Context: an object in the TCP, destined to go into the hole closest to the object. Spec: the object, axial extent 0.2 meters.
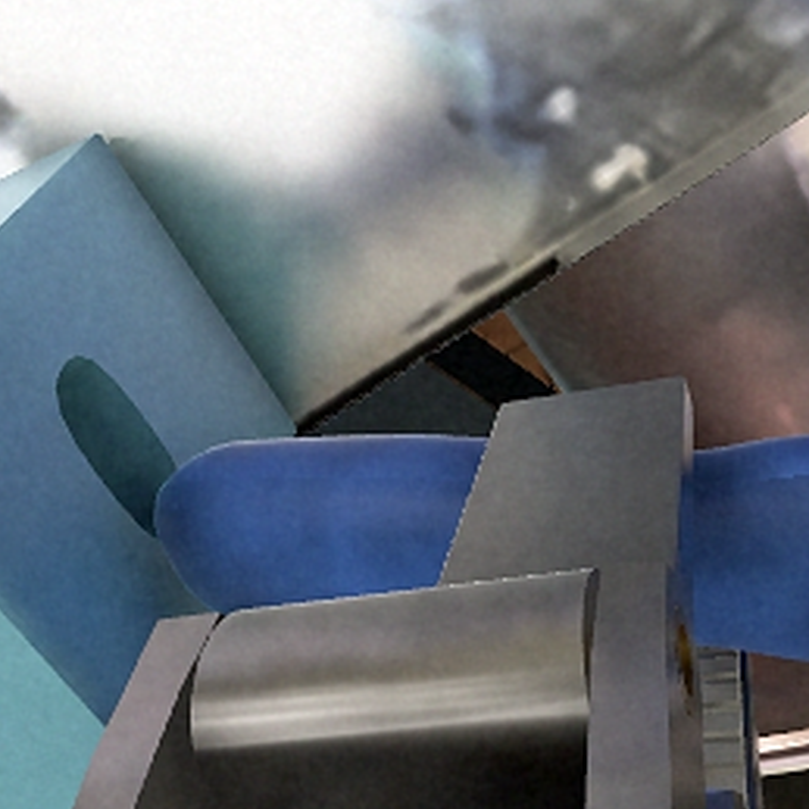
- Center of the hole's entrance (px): (127, 450)
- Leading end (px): (180, 536)
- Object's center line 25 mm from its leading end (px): (314, 539)
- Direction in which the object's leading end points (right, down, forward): [-0.92, 0.09, 0.38]
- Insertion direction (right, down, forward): [-0.91, 0.42, 0.04]
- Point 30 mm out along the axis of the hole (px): (295, 372)
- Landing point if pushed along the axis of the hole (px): (156, 547)
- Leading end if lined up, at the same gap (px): (150, 439)

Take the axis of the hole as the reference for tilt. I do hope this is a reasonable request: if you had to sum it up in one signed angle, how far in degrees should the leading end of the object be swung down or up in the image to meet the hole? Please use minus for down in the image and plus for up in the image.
-18.9°

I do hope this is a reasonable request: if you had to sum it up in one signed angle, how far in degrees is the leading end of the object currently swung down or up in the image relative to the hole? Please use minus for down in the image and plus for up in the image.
+18.9°

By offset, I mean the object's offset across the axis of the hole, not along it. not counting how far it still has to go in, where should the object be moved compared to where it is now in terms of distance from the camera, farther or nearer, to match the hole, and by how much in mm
farther, 3.3 mm

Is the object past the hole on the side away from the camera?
No

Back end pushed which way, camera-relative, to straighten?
Away from the camera.

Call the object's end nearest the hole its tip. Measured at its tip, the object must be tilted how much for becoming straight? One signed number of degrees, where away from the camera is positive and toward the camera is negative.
-20.0°
